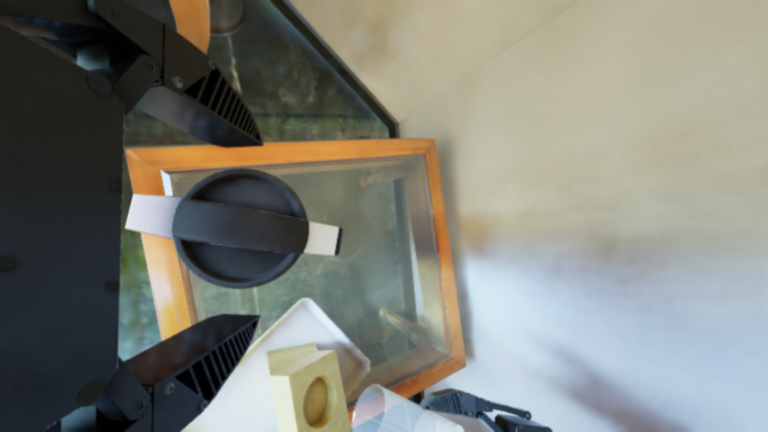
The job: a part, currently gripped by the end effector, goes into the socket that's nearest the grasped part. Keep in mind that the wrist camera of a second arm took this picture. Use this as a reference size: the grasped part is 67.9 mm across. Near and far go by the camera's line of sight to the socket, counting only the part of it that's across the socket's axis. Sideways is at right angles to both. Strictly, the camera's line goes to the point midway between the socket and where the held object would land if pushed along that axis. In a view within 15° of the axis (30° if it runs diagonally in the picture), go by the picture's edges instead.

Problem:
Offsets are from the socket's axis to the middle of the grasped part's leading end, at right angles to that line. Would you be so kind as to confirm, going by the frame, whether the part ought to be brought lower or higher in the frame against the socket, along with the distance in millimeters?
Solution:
Higher, 8.9 mm
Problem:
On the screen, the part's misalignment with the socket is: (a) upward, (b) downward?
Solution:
(b) downward
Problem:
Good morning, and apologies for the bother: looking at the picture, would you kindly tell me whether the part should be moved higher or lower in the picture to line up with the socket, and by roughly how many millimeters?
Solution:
Higher, by 8.9 mm
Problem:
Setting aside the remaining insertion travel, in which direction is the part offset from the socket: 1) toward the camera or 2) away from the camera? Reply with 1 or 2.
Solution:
1
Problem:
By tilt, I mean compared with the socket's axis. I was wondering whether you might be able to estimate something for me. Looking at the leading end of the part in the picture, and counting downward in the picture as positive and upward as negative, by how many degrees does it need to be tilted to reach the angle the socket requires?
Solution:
+13°
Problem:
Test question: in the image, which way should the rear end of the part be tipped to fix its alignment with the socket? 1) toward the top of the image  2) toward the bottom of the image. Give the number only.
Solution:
1
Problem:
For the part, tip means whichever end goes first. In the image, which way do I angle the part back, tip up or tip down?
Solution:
Tip down
